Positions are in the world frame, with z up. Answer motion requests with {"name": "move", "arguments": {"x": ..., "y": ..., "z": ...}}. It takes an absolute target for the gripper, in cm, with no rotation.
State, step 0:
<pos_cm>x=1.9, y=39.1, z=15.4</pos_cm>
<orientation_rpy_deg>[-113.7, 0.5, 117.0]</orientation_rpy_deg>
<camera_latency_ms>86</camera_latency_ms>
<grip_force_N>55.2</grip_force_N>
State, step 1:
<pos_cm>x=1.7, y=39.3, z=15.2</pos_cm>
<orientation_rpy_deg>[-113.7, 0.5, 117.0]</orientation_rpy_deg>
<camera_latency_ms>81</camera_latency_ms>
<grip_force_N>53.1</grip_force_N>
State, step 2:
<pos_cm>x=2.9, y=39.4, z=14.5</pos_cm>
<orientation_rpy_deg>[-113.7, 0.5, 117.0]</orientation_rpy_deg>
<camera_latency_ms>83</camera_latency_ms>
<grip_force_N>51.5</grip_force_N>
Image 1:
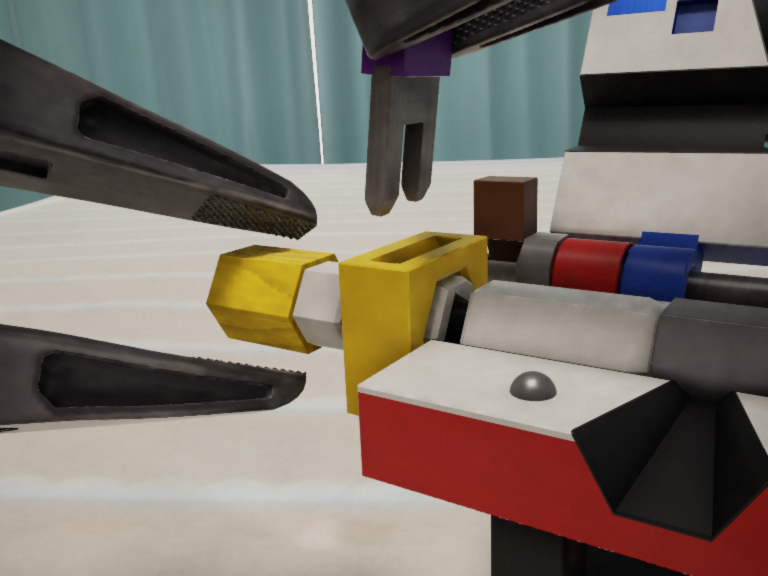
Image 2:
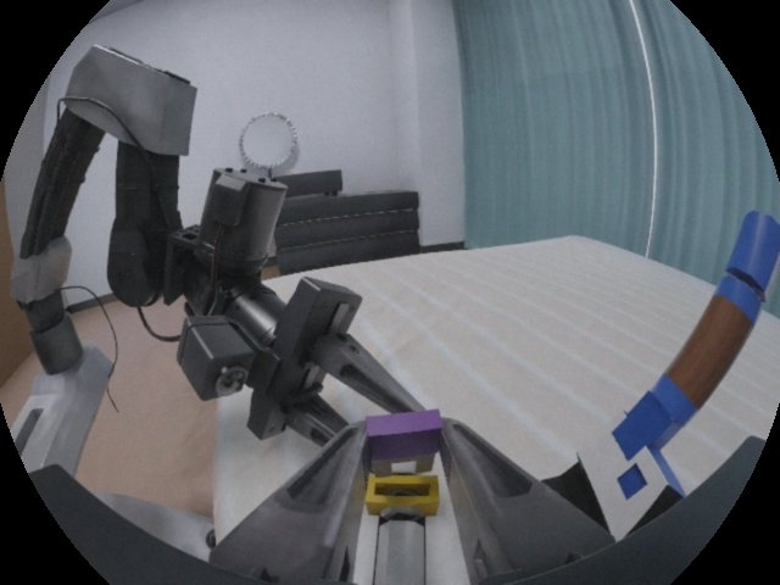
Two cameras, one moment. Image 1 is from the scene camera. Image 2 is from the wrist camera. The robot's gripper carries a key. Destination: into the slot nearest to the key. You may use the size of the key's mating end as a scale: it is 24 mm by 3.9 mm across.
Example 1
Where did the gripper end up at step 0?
x=1.9, y=39.1, z=15.4
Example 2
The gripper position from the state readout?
x=2.9, y=39.4, z=14.5
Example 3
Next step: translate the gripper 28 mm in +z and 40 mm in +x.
{"name": "move", "arguments": {"x": 6.9, "y": 39.4, "z": 17.3}}
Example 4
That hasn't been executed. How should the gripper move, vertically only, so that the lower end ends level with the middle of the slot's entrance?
{"name": "move", "arguments": {"x": 2.9, "y": 39.4, "z": 13.7}}
